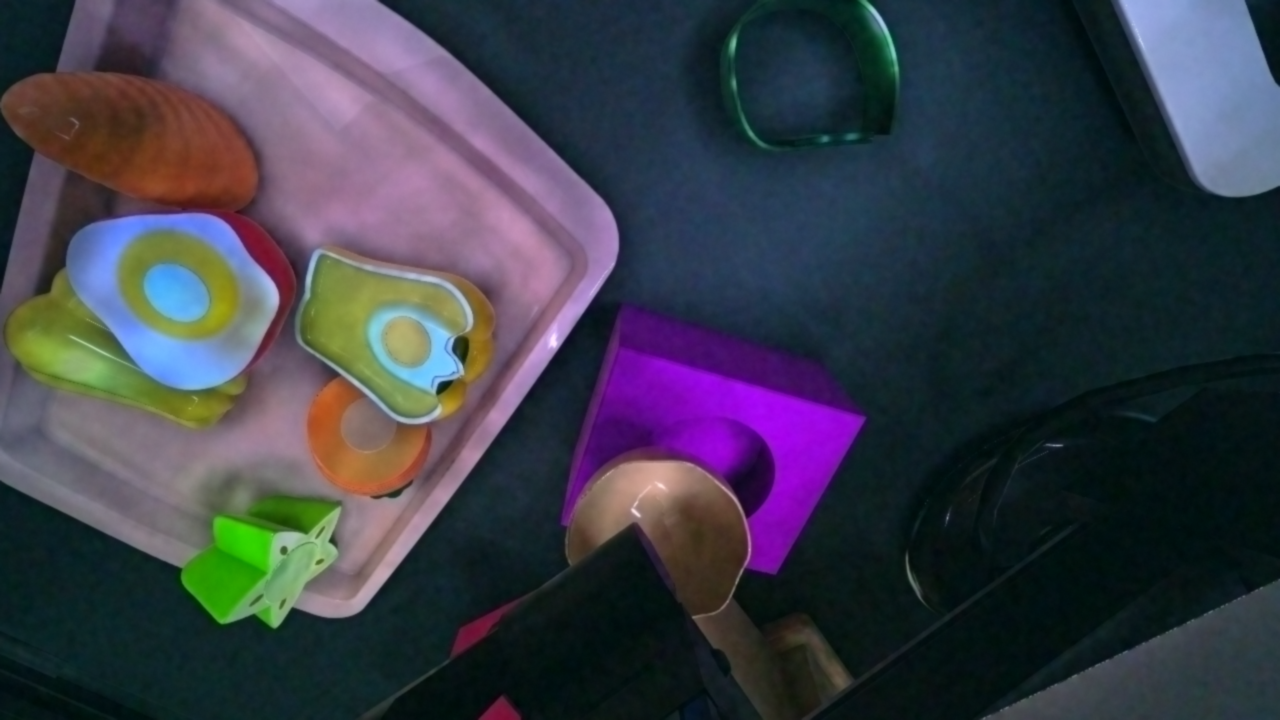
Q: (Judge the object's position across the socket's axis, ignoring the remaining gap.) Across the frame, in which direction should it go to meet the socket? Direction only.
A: right
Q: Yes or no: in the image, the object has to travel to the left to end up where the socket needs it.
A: No
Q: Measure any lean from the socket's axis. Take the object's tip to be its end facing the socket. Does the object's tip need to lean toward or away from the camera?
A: It needs to lean toward the camera.
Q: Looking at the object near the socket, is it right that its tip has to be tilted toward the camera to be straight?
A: Yes
